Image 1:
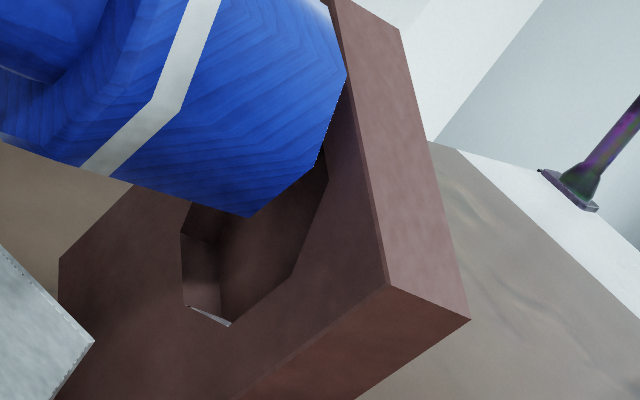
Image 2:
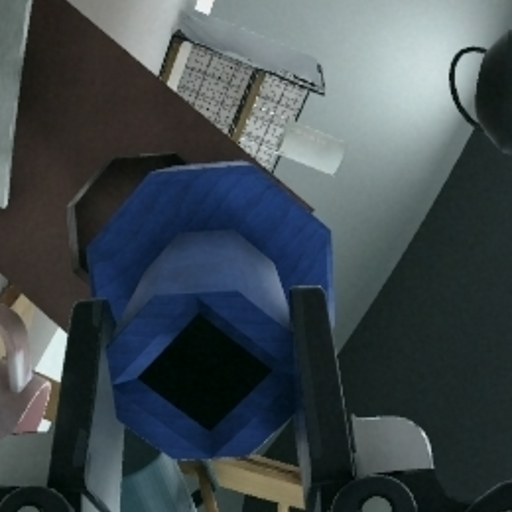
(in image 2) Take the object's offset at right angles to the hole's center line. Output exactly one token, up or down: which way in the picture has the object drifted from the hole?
down
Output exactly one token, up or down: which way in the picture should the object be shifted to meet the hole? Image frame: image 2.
up
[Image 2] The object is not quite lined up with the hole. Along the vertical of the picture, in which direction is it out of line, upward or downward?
Downward
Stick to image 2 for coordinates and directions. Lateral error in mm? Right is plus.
26.5 mm
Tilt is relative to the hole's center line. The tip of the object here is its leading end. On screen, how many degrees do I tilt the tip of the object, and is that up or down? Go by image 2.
6°, down
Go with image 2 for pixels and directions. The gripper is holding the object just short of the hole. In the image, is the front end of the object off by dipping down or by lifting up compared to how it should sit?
up
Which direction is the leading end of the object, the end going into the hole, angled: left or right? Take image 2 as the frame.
right
